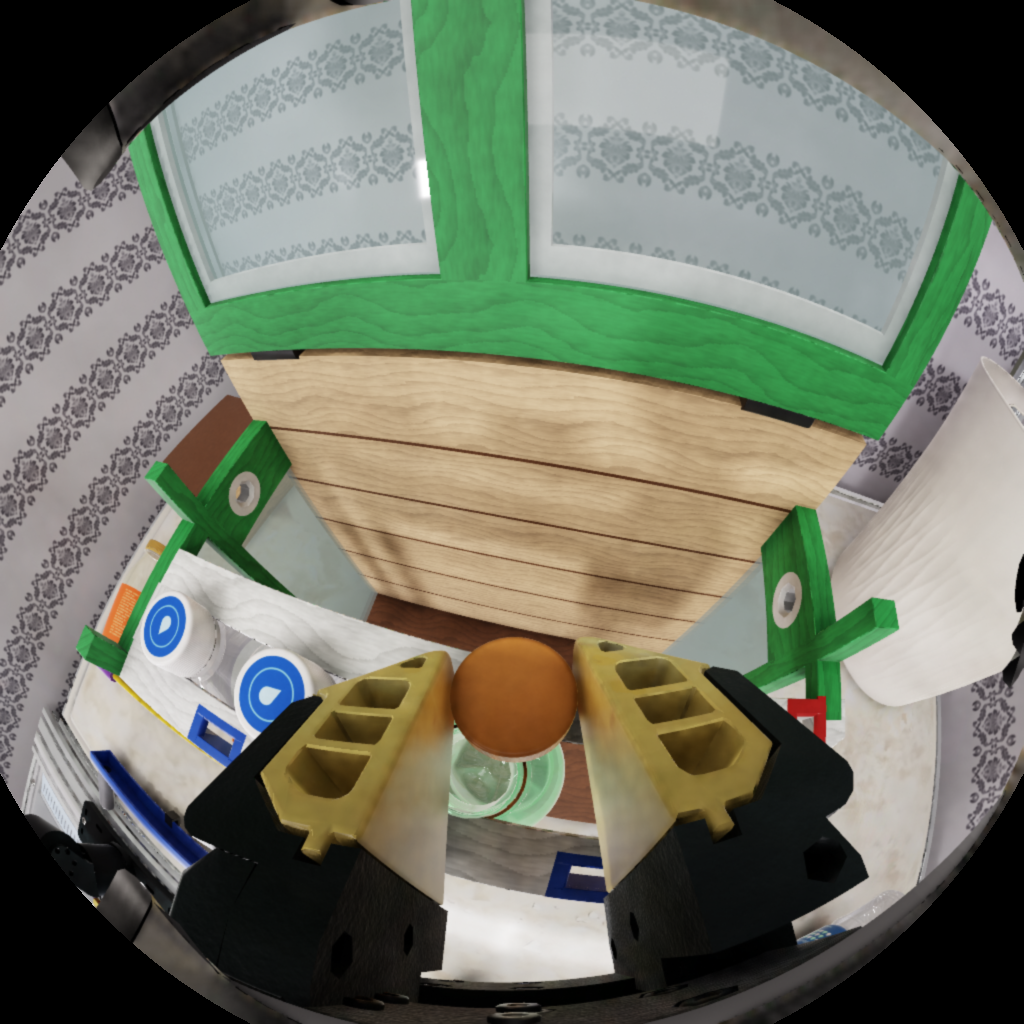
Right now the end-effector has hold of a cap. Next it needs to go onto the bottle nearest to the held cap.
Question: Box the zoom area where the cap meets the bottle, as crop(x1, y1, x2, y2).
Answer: crop(320, 550, 640, 870)
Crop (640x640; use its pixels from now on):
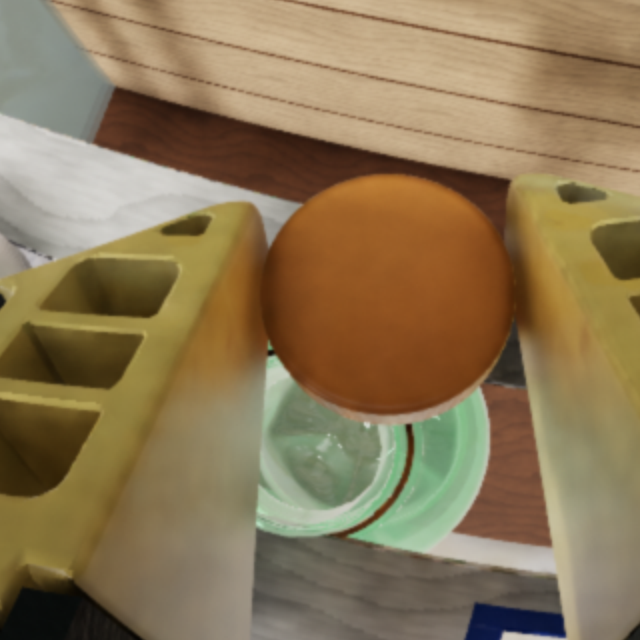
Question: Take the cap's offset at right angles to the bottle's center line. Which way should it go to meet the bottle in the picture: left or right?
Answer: Left
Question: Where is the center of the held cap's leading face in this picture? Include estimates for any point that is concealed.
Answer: (389, 310)
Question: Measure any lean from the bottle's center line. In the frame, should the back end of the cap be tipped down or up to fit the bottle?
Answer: down
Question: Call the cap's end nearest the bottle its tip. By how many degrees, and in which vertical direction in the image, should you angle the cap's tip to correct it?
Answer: 5° up
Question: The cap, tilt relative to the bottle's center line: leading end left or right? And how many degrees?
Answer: 0 degrees
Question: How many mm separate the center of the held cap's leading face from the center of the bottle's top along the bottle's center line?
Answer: Unclear when looking along the axis: about 0 to 12 mm. A look from the side would help.
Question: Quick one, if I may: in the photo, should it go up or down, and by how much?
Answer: Down, 18.1 mm
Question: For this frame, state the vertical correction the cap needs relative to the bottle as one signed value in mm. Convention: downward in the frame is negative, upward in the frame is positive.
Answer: -18.1 mm
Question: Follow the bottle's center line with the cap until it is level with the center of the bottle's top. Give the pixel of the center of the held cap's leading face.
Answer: (389, 313)
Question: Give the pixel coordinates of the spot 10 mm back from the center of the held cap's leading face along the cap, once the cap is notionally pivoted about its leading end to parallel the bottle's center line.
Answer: (387, 299)
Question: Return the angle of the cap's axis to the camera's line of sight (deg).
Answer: 12
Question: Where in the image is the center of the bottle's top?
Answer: (294, 445)
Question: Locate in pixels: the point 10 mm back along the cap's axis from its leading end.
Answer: (387, 293)
